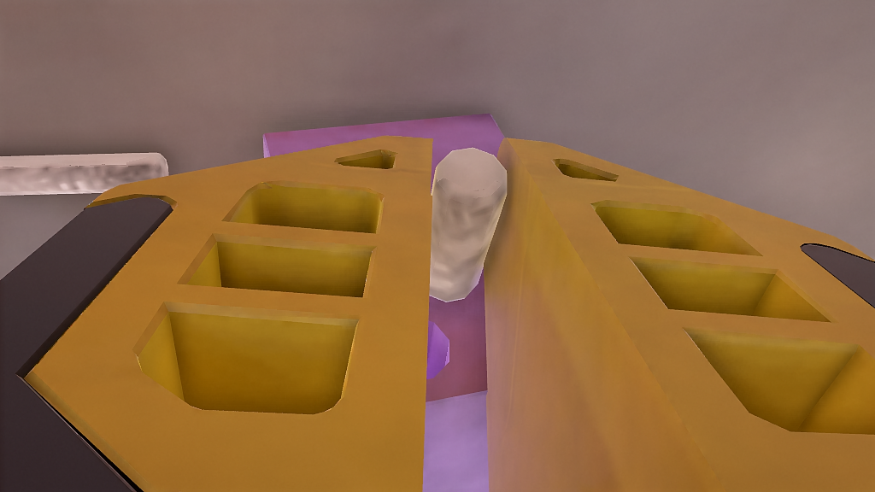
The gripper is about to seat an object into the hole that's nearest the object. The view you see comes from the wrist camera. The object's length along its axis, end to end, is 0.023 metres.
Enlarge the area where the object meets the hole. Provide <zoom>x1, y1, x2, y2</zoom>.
<zoom>150, 32, 610, 492</zoom>
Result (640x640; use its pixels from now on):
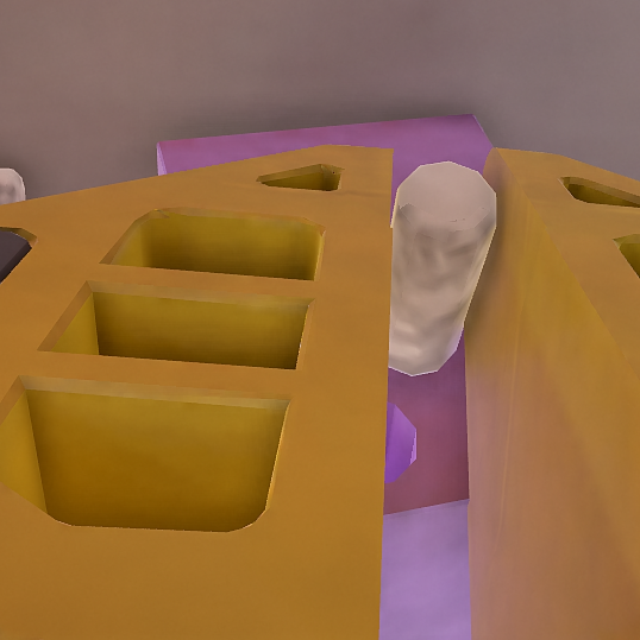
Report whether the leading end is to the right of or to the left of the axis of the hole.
Right
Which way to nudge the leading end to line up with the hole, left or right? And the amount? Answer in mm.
Left, 4 mm
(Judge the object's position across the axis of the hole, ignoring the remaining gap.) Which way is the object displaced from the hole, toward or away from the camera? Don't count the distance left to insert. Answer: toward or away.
toward
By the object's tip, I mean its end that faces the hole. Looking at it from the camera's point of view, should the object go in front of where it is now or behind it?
behind
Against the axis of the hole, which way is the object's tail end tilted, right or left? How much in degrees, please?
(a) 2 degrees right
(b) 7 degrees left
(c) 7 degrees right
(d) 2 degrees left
a
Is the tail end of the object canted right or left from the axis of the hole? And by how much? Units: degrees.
Right, 2 degrees
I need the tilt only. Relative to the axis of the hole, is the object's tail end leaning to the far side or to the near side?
Near side
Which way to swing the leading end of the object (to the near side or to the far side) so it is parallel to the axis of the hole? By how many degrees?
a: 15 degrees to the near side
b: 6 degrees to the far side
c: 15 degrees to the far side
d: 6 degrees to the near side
a
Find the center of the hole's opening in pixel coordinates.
(359, 438)
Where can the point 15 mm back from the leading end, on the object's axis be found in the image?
(434, 253)
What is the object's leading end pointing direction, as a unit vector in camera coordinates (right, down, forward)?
[-0.11, 0.51, 0.85]
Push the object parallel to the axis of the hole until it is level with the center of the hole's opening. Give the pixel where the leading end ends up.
(392, 463)
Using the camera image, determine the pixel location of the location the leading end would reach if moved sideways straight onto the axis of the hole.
(374, 318)
